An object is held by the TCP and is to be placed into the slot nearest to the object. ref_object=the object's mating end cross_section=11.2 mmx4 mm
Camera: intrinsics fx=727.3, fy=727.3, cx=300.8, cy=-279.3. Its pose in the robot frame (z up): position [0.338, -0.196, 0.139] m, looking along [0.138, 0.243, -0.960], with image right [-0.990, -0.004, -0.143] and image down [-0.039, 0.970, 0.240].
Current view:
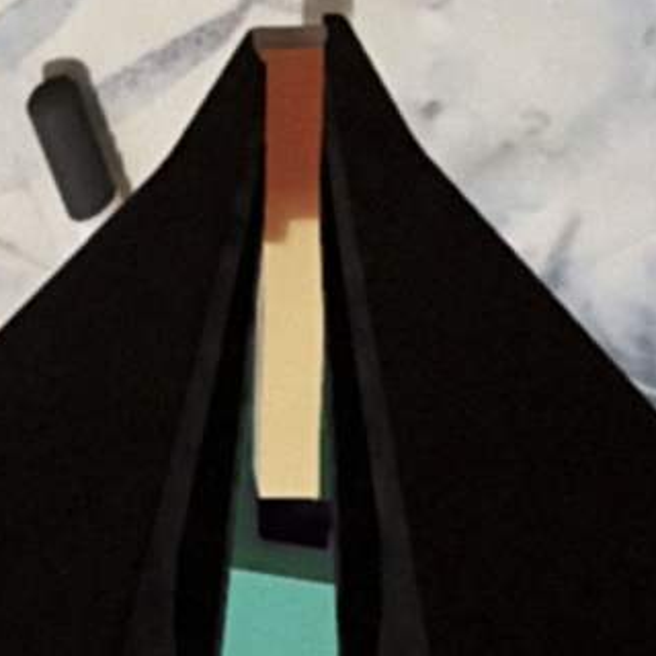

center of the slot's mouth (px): (291, 519)
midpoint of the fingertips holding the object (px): (296, 54)
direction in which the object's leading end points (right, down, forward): [-0.01, 0.94, 0.33]
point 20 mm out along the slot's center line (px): (290, 437)
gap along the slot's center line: 0.014 m
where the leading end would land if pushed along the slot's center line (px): (286, 541)
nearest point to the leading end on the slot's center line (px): (290, 462)
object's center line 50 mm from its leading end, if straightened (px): (284, 249)
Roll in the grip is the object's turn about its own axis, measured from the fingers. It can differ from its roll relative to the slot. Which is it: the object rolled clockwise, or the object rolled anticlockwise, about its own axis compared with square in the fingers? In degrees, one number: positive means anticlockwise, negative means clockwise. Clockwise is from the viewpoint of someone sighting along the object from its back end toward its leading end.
1
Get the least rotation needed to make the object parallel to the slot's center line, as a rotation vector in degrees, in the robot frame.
[5, 0, 1]
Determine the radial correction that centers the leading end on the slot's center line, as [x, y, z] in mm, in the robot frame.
[-0.4, 0.0, -3.0]
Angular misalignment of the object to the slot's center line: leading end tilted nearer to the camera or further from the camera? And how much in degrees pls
further, 5 degrees
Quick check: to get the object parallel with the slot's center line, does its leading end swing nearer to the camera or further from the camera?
nearer
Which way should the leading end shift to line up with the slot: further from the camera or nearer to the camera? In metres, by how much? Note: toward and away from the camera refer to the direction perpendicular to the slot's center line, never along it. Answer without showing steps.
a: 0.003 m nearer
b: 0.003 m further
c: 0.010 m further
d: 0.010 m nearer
b
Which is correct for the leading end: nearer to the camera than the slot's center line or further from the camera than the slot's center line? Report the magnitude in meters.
nearer, 0.003 m
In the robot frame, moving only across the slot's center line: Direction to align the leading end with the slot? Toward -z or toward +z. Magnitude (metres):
-z, 0.003 m
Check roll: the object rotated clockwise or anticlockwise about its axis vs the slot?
anticlockwise
